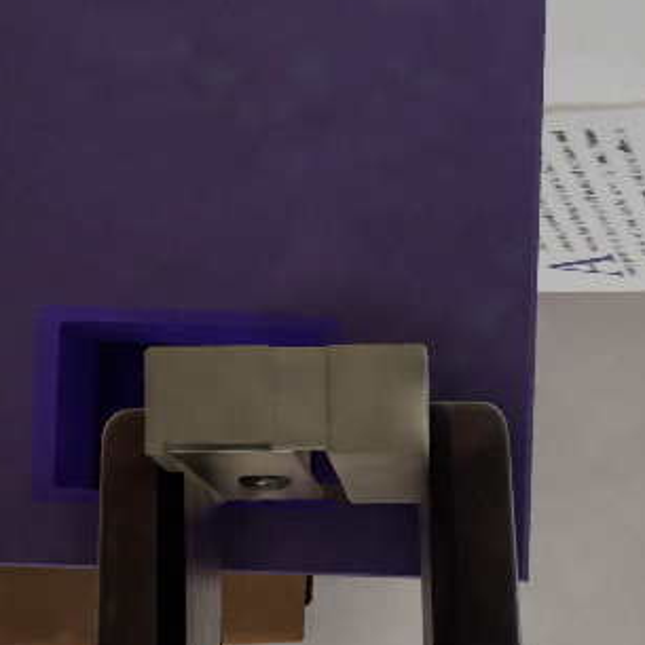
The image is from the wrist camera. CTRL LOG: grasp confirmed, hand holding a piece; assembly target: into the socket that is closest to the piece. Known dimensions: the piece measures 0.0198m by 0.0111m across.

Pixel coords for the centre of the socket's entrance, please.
(187, 409)
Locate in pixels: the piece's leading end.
(319, 442)
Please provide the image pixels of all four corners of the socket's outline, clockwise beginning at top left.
(59, 320), (320, 329), (314, 497), (53, 489)
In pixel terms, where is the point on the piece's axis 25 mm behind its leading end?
(291, 428)
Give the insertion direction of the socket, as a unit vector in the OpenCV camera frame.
[-0.02, 0.01, 1.00]
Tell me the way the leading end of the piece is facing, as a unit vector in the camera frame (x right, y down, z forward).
[0.00, 0.01, 1.00]
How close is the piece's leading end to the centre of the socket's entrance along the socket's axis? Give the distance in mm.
Unclear from nearly end-on: about 0 to 13 mm. A side view would help.
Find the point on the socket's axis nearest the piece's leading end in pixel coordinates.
(171, 401)
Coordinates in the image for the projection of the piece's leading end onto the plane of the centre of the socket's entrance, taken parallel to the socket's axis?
(325, 447)
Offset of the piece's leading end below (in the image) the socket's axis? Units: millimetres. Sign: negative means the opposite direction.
3.7
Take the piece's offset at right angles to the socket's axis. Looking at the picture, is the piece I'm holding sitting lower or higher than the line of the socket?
lower
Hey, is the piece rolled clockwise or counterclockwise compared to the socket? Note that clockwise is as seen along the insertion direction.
Counterclockwise
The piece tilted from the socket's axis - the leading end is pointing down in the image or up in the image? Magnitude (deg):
0°
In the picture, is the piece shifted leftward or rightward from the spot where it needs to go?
It's shifted rightward.
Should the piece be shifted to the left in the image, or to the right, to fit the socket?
It should be shifted to the left.
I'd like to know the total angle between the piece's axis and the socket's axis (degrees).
1°
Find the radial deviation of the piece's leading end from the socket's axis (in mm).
13.7 mm
